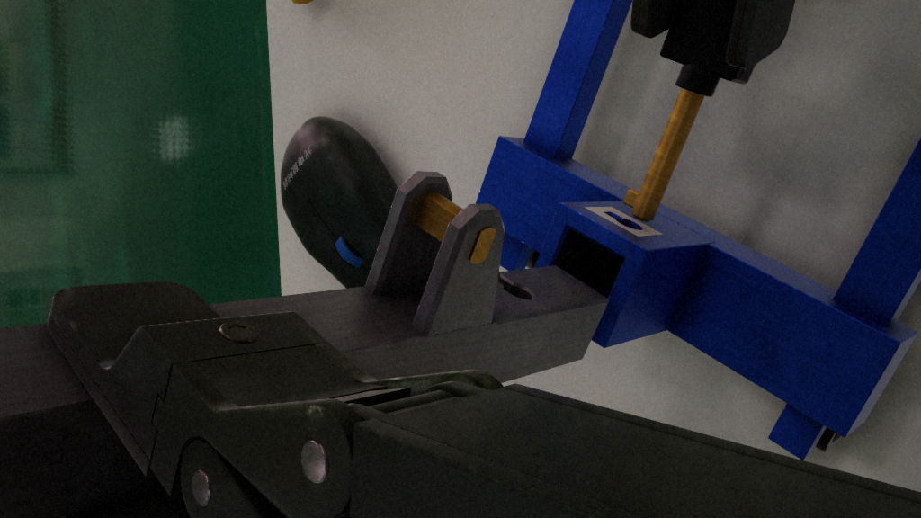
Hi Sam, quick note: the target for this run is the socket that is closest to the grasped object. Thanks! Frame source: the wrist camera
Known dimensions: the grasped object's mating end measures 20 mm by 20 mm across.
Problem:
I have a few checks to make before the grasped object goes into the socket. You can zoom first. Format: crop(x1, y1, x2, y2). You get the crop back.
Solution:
crop(400, 150, 720, 470)
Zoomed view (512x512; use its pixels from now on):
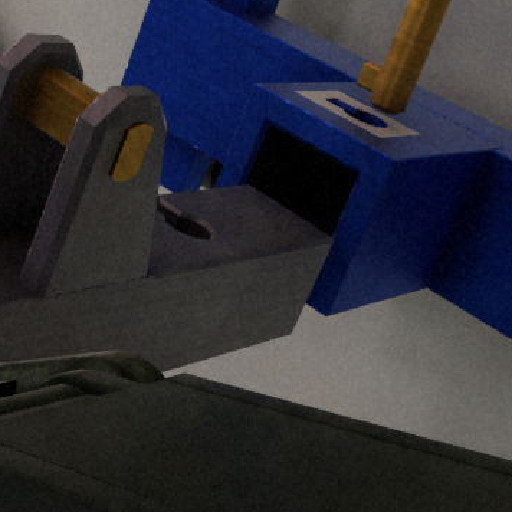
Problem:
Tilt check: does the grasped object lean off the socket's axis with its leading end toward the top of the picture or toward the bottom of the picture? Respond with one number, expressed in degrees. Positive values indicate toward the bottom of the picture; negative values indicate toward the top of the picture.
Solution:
0
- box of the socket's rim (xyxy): [226, 120, 358, 277]
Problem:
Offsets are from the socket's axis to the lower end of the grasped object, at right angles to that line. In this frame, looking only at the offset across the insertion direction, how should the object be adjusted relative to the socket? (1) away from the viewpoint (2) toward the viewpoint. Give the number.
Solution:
1
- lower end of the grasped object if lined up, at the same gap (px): (255, 203)
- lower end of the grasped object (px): (269, 258)
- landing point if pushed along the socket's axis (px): (303, 251)
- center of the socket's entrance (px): (289, 198)
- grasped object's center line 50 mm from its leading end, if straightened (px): (80, 297)
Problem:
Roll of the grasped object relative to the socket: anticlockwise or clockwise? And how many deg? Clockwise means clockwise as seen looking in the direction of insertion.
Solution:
clockwise, 1°
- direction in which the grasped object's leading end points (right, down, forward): [0.64, -0.06, 0.76]
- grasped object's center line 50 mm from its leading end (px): (84, 296)
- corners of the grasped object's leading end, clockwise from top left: (247, 181), (337, 238), (291, 337), (207, 277)
